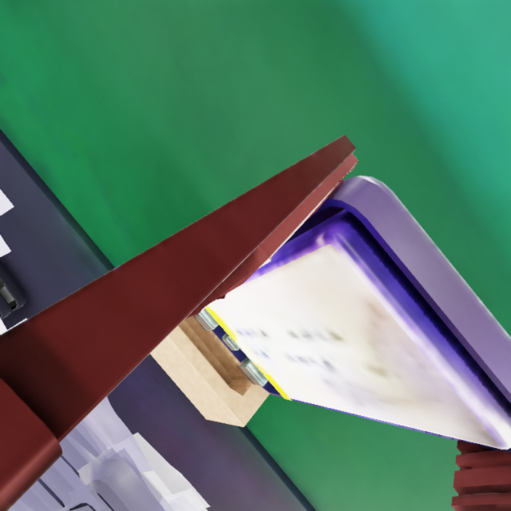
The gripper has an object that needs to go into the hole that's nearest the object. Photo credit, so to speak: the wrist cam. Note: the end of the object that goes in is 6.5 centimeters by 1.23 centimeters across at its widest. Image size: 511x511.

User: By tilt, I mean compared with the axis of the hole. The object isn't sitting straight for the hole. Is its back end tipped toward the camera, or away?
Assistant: Toward
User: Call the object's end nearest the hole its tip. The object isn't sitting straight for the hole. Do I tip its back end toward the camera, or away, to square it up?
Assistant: Away
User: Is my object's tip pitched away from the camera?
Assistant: Yes.
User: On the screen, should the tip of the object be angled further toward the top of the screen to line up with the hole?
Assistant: No
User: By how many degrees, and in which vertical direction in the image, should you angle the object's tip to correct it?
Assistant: 2° down
